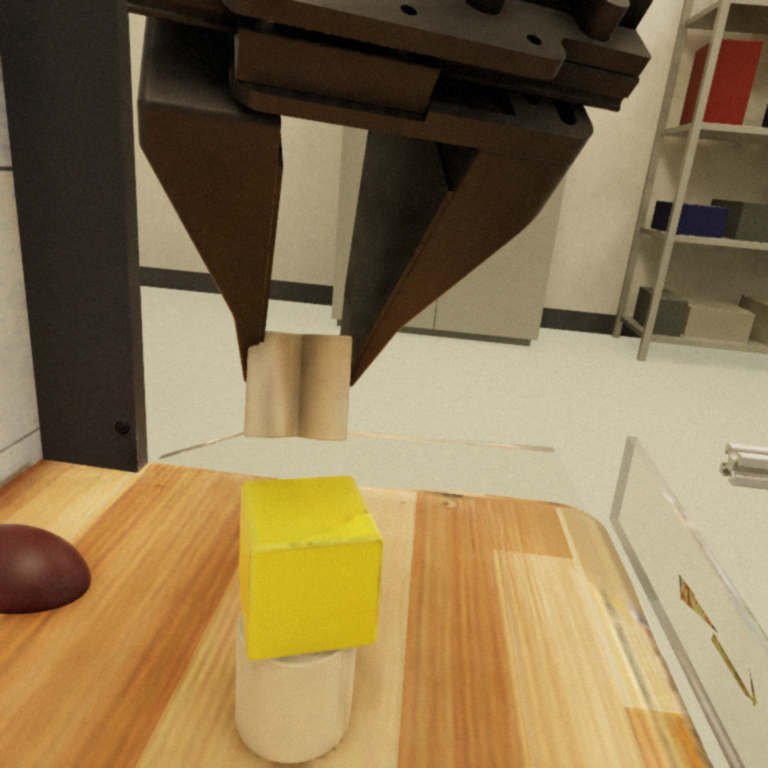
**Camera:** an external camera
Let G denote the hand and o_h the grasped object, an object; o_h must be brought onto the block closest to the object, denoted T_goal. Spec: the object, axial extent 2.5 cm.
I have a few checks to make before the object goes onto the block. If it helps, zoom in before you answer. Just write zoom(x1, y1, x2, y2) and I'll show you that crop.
zoom(140, 260, 470, 590)
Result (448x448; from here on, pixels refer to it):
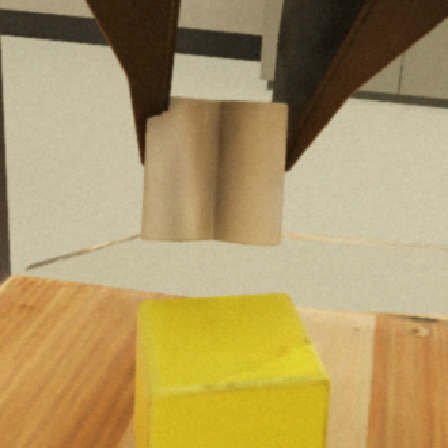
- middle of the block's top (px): (228, 335)
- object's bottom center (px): (214, 235)
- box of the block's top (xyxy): [137, 289, 332, 393]
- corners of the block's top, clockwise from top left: (137, 298), (289, 289), (332, 377), (150, 393)
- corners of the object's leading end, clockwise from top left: (138, 240), (156, 226), (278, 232), (281, 246)
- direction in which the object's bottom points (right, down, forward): [-0.05, 1.00, 0.02]
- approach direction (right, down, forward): [-0.09, 0.94, 0.33]
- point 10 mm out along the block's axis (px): (231, 282)
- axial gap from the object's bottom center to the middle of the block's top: 9.2 mm
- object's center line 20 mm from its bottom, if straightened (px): (219, 133)
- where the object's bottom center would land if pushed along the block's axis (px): (212, 280)
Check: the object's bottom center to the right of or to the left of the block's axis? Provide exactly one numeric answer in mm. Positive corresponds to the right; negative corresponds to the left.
-3.3
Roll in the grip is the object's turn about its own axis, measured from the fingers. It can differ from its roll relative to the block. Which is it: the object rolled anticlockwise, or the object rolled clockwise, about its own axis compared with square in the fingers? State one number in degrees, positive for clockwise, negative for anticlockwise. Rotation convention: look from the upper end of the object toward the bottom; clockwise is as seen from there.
13
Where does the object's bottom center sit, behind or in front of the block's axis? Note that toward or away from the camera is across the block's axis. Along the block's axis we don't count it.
behind
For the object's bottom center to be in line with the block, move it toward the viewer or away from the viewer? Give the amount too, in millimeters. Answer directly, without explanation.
toward, 19.8 mm
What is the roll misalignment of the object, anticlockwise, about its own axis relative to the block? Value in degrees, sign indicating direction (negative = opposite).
-13
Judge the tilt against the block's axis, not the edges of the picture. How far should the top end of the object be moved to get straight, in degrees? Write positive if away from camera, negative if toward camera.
-18°
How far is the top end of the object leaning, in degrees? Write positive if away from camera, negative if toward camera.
+18°
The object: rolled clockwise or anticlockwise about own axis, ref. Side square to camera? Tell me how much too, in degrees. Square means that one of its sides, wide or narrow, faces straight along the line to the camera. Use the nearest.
clockwise, 3°
